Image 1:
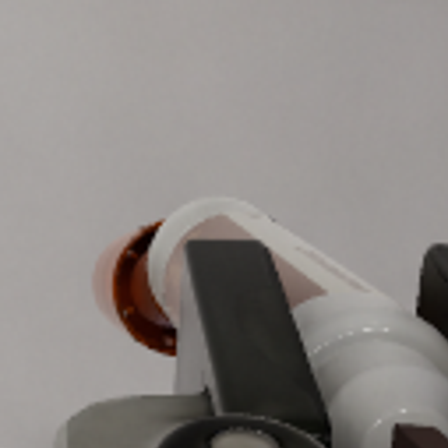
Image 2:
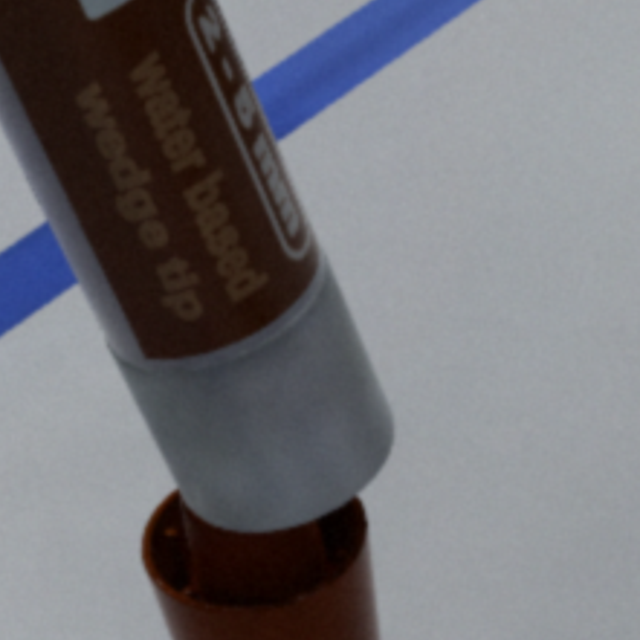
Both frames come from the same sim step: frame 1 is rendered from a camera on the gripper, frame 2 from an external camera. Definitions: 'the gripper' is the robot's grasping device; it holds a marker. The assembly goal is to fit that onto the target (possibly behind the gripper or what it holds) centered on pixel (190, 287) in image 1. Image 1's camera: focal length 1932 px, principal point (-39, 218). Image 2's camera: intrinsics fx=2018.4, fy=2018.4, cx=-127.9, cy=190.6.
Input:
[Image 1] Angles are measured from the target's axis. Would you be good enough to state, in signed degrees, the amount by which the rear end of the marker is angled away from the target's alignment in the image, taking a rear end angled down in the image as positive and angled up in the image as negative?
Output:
+7°
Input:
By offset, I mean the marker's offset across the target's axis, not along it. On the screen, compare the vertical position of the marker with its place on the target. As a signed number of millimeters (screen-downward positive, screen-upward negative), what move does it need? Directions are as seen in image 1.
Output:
+2.9 mm
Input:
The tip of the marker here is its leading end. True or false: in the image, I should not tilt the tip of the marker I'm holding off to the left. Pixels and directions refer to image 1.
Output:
False
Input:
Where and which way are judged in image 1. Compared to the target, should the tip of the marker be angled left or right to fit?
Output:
Left.
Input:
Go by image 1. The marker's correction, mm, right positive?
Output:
-2.8 mm
